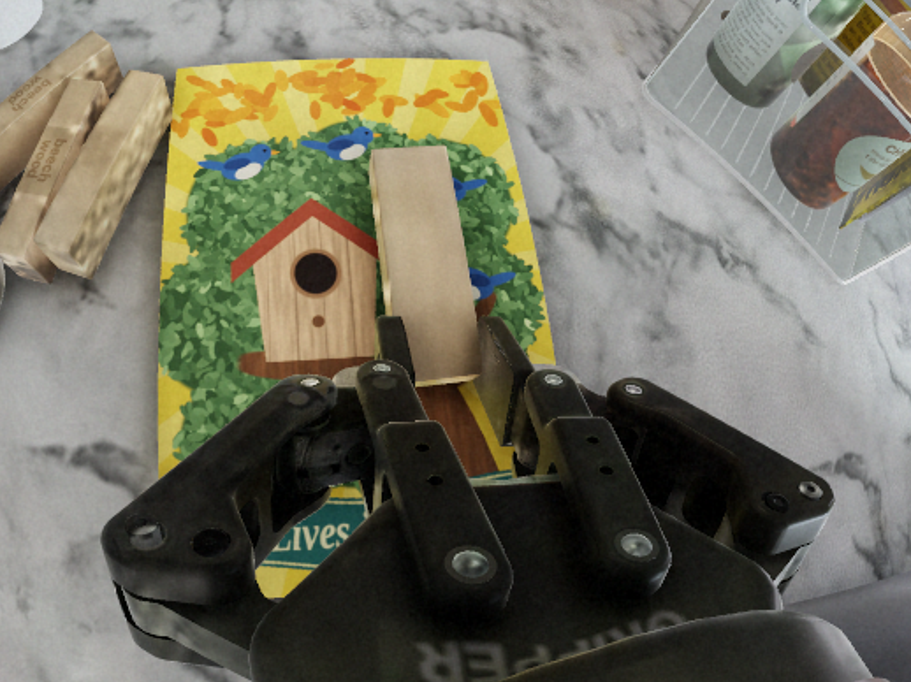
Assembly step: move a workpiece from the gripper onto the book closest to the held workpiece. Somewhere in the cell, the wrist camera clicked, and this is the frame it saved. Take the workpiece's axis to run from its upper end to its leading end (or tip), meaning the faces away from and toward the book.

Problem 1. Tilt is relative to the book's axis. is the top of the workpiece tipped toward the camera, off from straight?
yes
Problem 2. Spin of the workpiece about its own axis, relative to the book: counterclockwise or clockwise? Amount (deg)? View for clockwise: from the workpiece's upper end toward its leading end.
counterclockwise, 1°
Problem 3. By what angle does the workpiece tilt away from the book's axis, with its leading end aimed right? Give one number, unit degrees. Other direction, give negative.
0
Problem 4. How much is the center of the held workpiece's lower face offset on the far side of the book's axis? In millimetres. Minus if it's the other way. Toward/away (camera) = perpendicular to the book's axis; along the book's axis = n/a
8
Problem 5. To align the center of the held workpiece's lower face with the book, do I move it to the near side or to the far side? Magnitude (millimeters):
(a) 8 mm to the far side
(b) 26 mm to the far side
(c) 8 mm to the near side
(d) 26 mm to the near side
c
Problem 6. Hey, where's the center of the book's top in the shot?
[355, 282]
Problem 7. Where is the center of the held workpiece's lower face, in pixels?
[418, 270]
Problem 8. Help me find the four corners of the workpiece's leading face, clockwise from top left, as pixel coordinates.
[367, 170], [437, 167], [471, 381], [393, 389]
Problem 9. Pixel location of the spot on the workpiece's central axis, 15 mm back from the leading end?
[425, 254]
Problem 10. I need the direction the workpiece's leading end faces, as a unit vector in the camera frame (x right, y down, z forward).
[-0.02, 0.28, 0.96]
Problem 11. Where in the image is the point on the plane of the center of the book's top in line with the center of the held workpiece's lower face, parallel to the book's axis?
[415, 276]
